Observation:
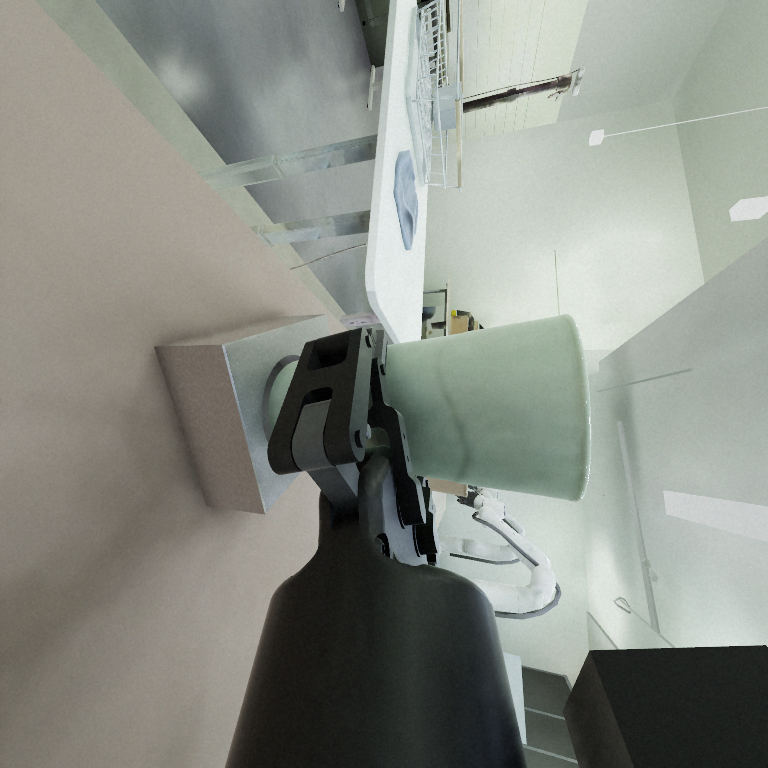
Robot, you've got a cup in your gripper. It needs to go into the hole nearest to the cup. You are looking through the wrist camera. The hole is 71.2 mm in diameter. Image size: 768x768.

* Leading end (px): (301, 407)
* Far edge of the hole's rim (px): (319, 407)
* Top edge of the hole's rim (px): (298, 355)
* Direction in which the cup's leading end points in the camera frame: [-0.92, 0.04, 0.39]
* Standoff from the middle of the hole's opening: 5.1 mm
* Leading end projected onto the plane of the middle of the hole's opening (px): (295, 407)
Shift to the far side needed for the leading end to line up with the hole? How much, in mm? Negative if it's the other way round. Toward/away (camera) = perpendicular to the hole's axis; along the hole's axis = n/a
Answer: -0.1
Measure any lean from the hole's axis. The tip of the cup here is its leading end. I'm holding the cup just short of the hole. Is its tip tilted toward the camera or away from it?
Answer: Away from the camera.
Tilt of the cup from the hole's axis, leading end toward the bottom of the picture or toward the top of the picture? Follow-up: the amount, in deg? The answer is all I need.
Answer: 1.9° down
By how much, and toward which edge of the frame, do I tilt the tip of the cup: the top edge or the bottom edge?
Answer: 1.9° toward the top edge
